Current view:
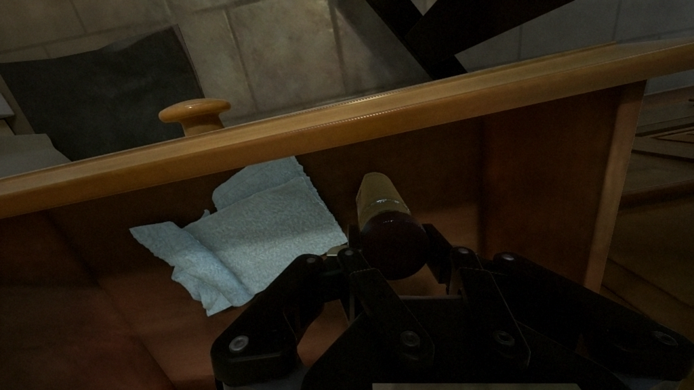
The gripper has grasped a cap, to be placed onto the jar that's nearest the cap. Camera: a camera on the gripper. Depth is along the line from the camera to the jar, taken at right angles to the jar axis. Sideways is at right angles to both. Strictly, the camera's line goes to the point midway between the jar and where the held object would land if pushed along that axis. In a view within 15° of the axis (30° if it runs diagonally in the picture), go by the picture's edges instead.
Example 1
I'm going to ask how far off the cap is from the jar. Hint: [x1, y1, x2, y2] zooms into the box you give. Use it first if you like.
[320, 190, 450, 320]
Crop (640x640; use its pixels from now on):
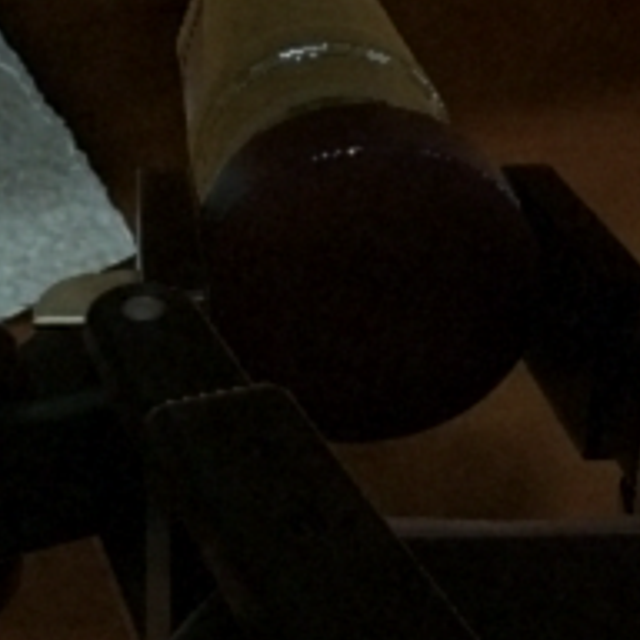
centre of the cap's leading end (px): (350, 251)
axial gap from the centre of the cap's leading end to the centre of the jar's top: 20.8 mm
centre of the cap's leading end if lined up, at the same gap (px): (365, 275)
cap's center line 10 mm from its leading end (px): (365, 295)
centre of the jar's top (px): (337, 198)
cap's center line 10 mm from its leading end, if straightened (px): (366, 294)
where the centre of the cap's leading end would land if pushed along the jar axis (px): (324, 177)
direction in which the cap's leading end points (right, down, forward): [-0.01, -0.37, 0.93]

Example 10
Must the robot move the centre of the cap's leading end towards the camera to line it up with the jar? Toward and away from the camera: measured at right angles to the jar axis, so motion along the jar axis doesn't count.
no

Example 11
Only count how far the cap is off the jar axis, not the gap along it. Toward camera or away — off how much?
4.2 mm toward the camera.
